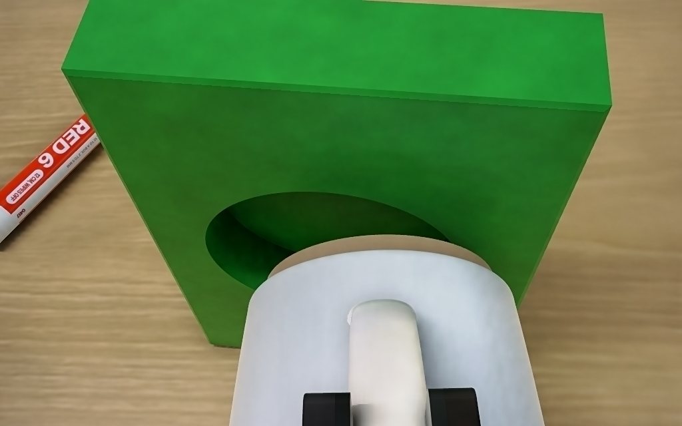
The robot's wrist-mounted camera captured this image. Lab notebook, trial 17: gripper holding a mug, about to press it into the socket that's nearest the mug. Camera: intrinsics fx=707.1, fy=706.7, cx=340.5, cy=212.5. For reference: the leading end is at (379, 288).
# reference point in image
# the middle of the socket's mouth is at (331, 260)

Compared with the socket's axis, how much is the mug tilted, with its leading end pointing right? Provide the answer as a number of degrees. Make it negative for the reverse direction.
-7
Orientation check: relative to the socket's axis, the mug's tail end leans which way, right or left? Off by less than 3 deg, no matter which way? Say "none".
right
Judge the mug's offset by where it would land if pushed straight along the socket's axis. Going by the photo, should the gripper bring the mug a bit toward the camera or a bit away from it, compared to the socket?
A bit away from the camera, 8 mm.
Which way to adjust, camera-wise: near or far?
Far.
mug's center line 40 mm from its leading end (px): (384, 418)
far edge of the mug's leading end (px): (371, 330)
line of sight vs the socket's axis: 63 deg
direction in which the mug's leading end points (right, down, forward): [-0.01, -0.86, 0.51]
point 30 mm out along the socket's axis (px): (319, 347)
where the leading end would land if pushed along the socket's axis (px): (382, 255)
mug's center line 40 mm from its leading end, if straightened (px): (366, 418)
